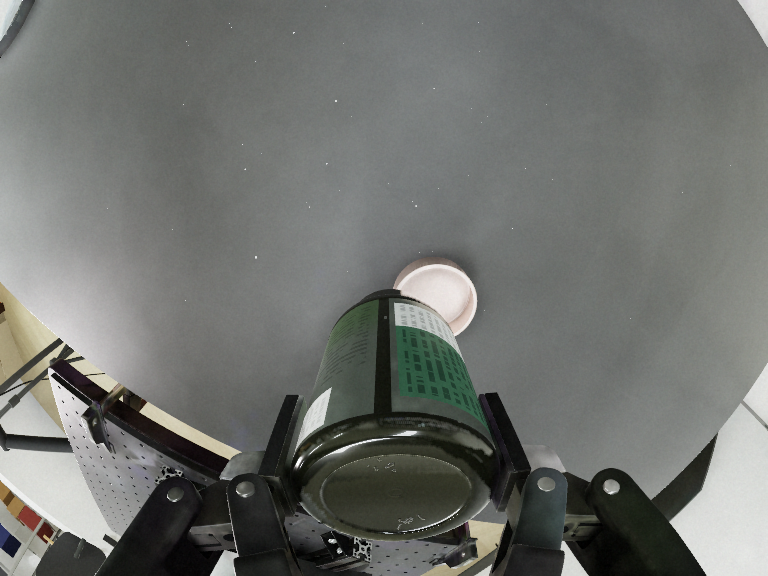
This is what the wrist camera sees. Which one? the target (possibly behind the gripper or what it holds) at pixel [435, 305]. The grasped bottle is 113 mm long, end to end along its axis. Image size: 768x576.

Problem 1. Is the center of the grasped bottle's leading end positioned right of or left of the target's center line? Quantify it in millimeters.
Left, 28.3 mm

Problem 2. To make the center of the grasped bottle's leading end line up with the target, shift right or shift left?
Right

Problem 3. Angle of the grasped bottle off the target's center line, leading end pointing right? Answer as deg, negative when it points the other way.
-1

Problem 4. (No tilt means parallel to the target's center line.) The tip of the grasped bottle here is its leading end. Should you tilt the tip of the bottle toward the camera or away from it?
toward

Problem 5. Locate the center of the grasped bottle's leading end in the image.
[390, 327]

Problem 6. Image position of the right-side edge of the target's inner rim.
[473, 299]

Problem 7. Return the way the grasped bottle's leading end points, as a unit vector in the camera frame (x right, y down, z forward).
[0.00, -0.35, 0.94]

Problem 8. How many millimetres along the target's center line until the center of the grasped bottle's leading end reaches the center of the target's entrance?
18.9 mm

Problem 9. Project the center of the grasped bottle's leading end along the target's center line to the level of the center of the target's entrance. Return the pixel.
[390, 313]

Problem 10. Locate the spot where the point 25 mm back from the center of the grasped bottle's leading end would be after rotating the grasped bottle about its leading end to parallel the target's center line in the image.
[391, 351]
